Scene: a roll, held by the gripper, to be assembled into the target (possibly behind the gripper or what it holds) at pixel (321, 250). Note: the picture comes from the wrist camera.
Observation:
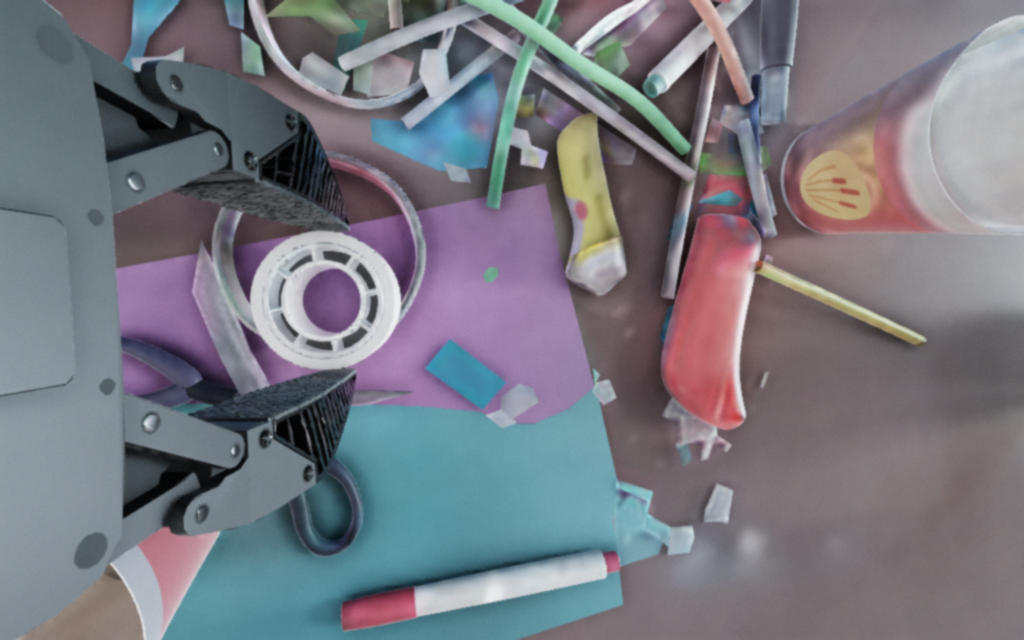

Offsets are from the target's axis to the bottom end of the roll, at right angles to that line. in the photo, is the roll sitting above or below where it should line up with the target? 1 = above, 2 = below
2
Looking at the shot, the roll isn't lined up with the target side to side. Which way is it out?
Right
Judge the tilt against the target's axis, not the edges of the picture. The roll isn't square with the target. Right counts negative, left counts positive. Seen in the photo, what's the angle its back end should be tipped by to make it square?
-3°
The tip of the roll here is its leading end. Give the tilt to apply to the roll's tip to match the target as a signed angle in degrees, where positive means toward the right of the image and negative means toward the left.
-3°
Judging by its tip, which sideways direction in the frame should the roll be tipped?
Left
